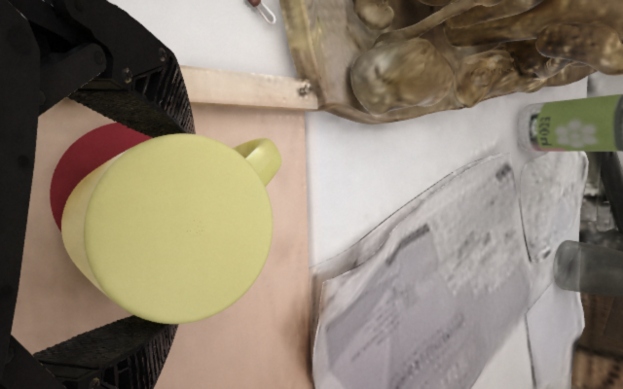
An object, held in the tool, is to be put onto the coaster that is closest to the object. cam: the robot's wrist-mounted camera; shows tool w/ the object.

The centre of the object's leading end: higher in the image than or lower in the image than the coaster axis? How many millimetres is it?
lower, 16.6 mm
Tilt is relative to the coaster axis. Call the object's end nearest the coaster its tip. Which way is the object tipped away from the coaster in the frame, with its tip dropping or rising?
dropping
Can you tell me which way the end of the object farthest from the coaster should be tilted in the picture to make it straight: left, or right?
Left
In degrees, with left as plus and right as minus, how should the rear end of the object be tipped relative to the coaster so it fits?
+2°
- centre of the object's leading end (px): [137, 223]
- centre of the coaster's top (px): [138, 195]
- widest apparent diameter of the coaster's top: 160 px
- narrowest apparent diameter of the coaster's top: 146 px
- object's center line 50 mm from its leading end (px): [161, 226]
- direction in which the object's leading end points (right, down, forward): [-0.62, 0.03, 0.79]
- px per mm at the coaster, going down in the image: 1.6
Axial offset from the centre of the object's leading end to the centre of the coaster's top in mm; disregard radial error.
Can't tell exactly from nearly end-on: probably 0 to 24 mm. A look from the side would settle it.
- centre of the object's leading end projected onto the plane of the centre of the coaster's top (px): [135, 221]
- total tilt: 7 deg
